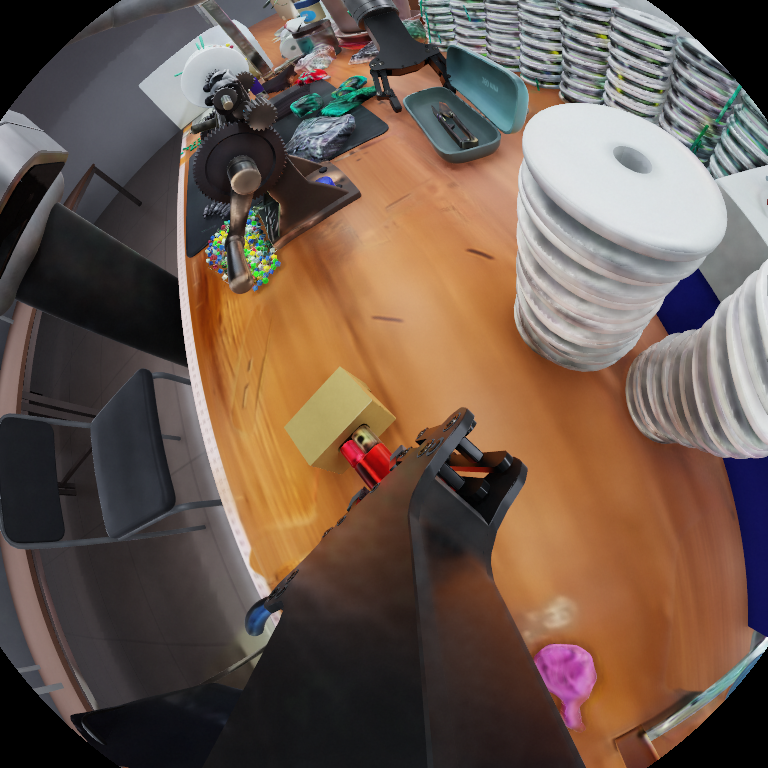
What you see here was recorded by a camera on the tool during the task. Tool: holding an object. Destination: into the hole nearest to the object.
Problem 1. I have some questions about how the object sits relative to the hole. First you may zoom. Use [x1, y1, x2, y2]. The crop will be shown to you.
[300, 390, 400, 490]
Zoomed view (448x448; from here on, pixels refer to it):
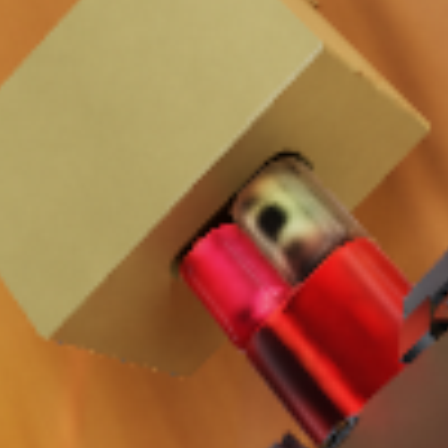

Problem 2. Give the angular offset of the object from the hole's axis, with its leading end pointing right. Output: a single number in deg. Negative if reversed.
1

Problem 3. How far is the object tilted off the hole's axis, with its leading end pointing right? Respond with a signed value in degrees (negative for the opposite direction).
1

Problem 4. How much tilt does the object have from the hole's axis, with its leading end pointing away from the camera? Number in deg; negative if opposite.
7

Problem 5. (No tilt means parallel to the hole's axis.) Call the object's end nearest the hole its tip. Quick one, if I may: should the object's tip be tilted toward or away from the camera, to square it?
Toward

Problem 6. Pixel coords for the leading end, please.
[241, 217]

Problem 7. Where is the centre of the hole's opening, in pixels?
[242, 220]

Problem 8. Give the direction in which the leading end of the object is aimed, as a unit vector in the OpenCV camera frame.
[-0.56, -0.51, 0.65]

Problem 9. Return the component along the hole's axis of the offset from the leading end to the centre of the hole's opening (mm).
1 mm

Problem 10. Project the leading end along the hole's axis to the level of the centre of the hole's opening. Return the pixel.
[237, 213]

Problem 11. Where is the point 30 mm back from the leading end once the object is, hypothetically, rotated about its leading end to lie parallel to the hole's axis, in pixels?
[386, 387]

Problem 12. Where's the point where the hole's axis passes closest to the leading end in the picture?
[246, 224]

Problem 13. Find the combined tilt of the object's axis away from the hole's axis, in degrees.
7°
